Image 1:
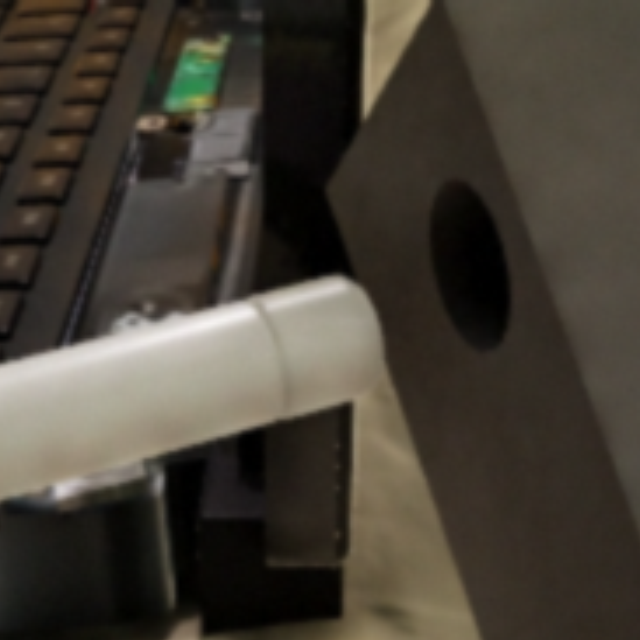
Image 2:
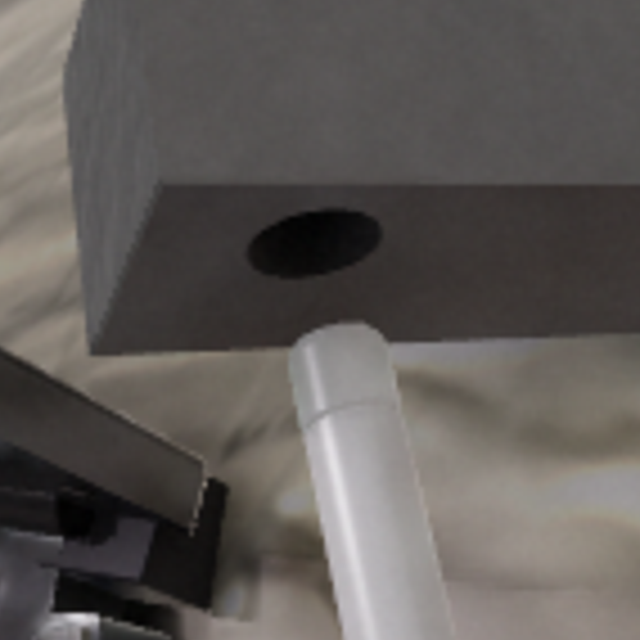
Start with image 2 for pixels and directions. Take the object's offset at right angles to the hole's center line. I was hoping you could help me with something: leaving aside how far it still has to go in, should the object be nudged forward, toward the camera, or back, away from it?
forward
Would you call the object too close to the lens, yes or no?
No
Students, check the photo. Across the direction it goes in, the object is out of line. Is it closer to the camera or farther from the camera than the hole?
Farther
